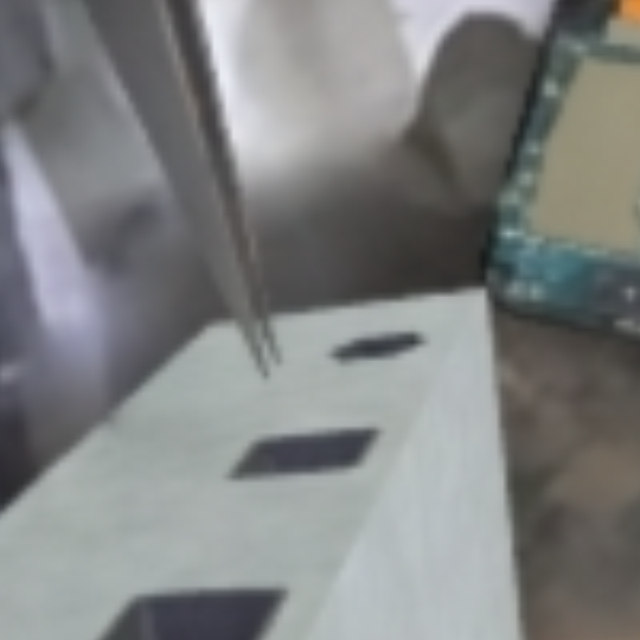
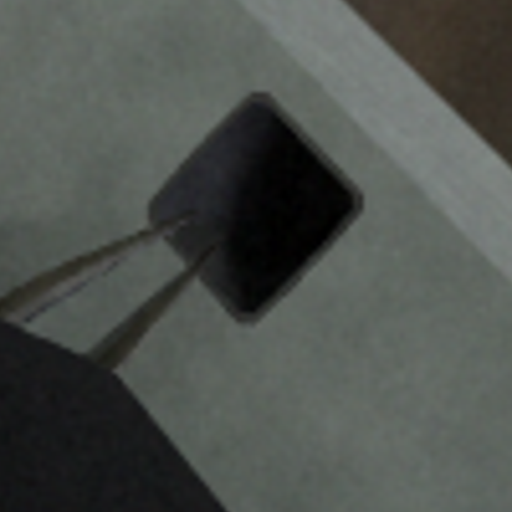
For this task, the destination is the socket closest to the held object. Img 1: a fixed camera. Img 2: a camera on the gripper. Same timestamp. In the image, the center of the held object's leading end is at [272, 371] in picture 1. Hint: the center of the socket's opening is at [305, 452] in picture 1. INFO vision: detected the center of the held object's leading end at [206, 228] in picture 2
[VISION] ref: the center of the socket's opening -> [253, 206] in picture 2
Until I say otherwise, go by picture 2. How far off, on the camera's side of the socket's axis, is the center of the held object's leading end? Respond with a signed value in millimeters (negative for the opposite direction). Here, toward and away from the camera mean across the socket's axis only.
0.6

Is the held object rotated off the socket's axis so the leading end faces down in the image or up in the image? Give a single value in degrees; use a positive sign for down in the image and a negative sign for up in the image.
-13

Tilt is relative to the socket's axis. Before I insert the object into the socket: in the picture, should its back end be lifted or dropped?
Lifted

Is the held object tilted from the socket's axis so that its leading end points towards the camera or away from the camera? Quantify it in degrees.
11° away

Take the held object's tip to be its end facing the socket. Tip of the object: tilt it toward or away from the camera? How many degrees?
Toward, 11°

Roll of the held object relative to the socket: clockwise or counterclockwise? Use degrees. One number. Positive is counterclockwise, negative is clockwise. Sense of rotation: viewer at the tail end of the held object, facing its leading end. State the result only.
-12
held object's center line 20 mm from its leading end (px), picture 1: [212, 197]
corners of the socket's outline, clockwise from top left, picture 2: [257, 93], [361, 203], [248, 322], [149, 209]
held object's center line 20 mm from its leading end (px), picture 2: [130, 285]
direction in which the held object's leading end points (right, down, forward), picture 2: [0.20, -0.03, 0.98]
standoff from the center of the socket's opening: 9.8 mm
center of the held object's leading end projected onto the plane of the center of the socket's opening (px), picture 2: [253, 236]
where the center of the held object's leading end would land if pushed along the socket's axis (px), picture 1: [287, 459]

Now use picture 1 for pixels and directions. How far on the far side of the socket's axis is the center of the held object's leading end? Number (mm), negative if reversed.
-1.3

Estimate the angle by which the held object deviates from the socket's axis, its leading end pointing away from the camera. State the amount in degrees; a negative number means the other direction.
14
